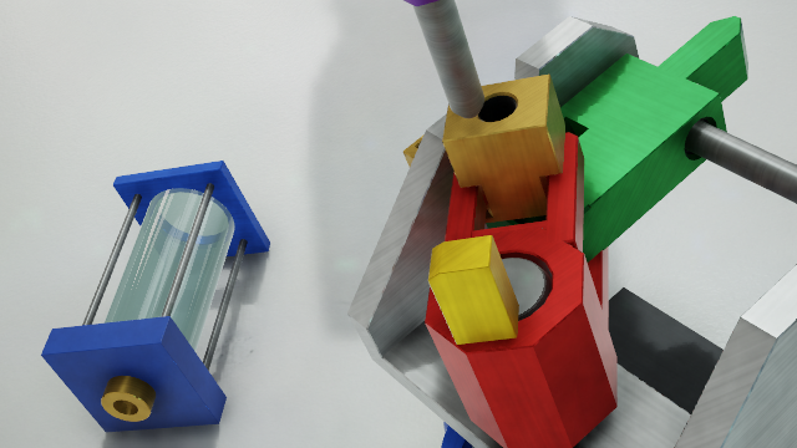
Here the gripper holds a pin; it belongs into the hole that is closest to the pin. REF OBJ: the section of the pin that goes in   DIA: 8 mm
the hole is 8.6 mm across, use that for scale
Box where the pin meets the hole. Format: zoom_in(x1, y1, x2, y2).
zoom_in(340, 0, 570, 230)
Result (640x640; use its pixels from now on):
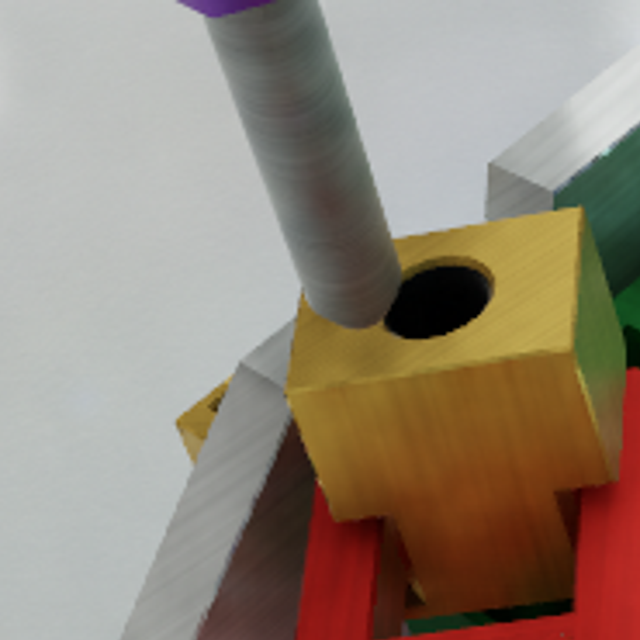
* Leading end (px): (360,302)
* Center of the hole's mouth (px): (434,297)
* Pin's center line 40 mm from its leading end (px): (268,31)
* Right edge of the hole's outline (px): (486,278)
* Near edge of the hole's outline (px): (446,330)
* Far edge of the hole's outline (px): (422,266)
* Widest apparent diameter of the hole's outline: 109 px
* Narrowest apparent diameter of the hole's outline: 67 px
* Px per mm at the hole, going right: 12.3
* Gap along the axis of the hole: 3.7 mm
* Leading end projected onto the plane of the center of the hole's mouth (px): (372,337)
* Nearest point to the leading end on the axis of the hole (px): (422,263)
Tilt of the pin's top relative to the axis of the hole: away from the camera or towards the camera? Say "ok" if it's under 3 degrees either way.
Towards
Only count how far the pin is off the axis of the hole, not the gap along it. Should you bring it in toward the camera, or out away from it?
Out away from it
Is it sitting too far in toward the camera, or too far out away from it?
Too far in toward the camera
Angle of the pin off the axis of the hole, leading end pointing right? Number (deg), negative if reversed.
-1
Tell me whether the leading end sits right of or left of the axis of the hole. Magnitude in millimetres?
Left, 5.8 mm
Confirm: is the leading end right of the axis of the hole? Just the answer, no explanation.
No
